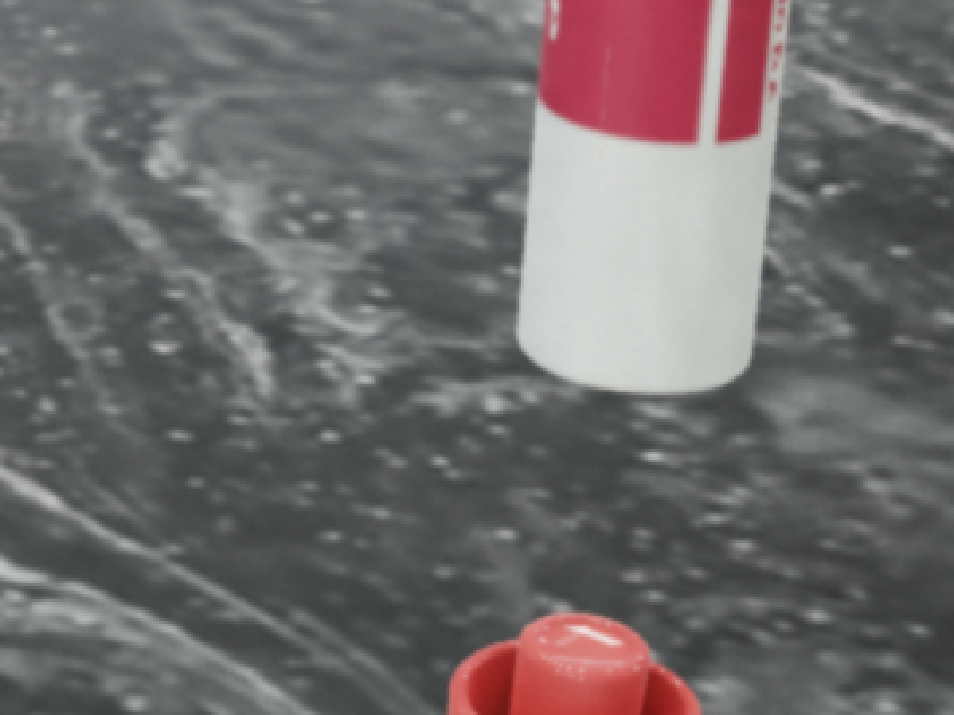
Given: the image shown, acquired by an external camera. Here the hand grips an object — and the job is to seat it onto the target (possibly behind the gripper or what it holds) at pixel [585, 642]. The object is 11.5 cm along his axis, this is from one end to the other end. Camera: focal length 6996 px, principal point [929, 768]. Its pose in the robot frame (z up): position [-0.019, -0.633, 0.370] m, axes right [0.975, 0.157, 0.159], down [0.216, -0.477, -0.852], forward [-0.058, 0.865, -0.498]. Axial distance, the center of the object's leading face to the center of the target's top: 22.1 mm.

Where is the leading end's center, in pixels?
[633, 353]
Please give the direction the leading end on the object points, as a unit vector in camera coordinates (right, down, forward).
[-0.11, 0.90, 0.41]
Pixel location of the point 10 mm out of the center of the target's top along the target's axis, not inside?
[604, 523]
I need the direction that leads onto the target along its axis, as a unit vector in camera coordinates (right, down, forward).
[-0.16, 0.85, 0.50]
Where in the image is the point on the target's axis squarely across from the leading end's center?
[627, 375]
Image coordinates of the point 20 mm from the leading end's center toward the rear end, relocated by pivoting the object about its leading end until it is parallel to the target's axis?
[672, 102]
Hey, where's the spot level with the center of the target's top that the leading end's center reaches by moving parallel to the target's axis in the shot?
[591, 619]
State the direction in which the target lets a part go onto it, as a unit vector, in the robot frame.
[0.00, 0.00, -1.00]
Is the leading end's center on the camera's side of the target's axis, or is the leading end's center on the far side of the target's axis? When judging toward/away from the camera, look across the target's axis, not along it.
far side
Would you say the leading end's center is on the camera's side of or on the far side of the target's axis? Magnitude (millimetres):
far side, 4 mm
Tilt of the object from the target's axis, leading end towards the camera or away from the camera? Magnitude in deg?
towards, 6°
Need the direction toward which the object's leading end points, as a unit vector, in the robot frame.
[0.07, -0.09, -0.99]
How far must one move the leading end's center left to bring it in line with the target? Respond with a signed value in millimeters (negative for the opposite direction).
0
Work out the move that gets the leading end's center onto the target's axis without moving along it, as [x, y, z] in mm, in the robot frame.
[0.3, -3.6, 0.0]
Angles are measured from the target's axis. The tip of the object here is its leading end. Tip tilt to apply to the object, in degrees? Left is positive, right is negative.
+3°
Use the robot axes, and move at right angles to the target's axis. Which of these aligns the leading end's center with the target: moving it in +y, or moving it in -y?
-y
